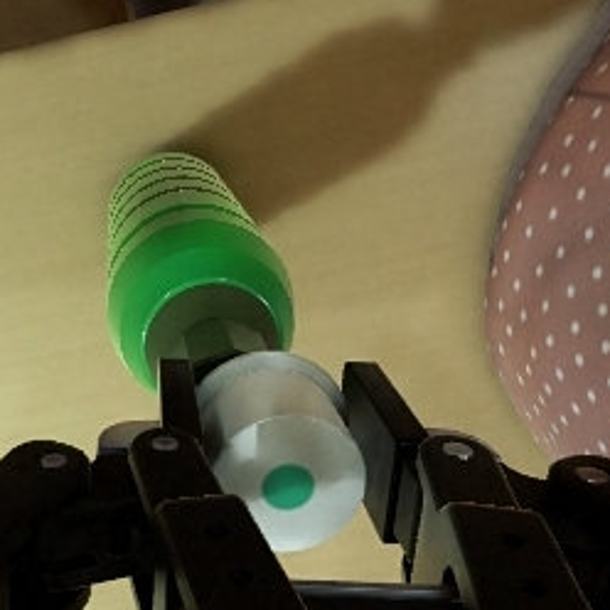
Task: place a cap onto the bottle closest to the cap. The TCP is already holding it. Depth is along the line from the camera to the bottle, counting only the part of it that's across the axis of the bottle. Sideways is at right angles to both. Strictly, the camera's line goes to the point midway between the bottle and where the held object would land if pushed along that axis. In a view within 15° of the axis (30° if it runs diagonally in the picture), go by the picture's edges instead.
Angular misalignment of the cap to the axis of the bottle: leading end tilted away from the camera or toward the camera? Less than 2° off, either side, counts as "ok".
ok

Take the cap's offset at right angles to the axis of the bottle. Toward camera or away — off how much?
4.4 mm toward the camera.

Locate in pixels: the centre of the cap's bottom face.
(264, 425)

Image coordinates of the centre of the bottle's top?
(229, 402)

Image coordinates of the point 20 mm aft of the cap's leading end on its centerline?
(284, 477)

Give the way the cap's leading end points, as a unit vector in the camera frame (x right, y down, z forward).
[-0.01, -0.33, 0.94]

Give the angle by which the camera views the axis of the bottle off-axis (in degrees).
29°

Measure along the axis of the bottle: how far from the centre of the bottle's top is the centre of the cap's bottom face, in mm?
22.2 mm

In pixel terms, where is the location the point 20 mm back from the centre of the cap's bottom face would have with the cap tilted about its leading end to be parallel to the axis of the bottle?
(285, 478)

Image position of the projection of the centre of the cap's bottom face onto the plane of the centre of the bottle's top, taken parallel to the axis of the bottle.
(246, 380)

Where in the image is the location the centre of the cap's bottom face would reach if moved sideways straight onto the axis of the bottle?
(244, 450)
